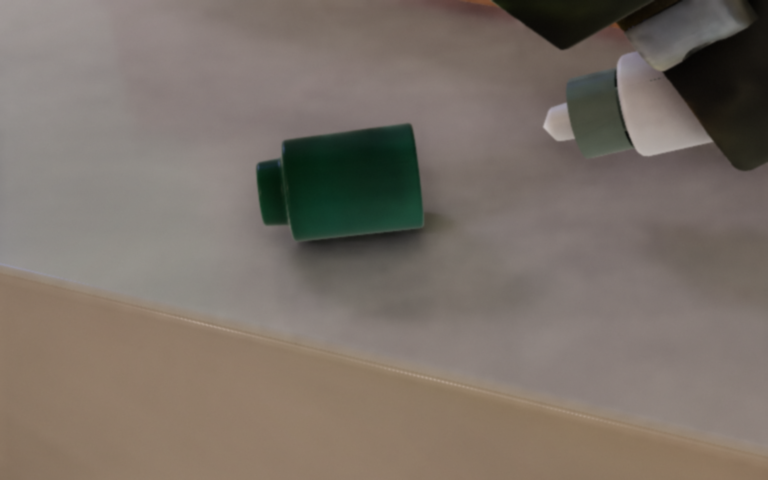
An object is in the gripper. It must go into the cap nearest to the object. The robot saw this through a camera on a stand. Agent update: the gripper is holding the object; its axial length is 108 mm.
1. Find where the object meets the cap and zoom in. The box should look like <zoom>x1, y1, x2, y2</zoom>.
<zoom>340, 0, 720, 380</zoom>
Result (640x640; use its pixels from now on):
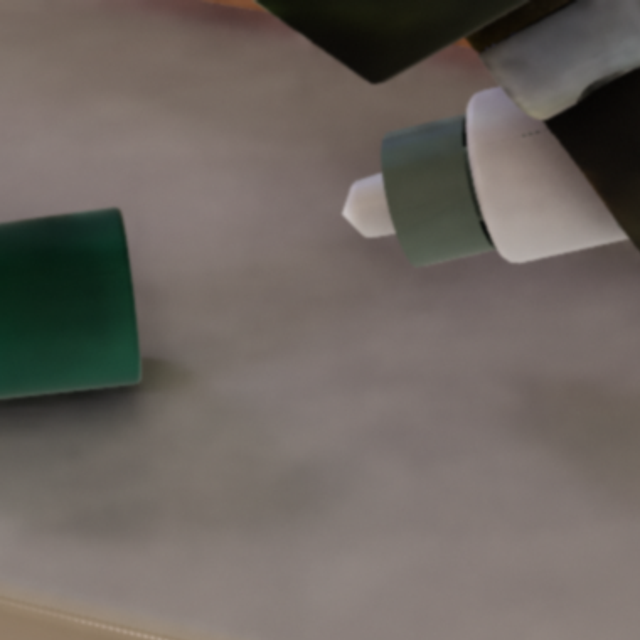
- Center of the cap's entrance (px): [130, 295]
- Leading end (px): [342, 214]
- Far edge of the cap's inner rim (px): [128, 294]
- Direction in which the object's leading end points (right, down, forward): [-0.92, 0.20, 0.34]
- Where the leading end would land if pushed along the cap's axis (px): [124, 240]

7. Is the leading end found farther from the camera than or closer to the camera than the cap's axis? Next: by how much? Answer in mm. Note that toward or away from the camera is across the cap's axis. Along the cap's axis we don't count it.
Can't tell exactly from this view: probably between 11.0 mm closer and 12.0 mm farther. A closer look or another angle would help.

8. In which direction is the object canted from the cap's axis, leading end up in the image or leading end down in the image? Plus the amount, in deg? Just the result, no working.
Down, 6°

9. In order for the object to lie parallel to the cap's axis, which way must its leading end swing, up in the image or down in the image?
Up

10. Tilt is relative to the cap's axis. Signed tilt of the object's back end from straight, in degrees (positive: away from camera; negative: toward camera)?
-20°

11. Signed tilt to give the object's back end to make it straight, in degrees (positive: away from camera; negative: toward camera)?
+20°

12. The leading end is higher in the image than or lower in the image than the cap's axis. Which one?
Higher
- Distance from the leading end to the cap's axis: 5.7 mm
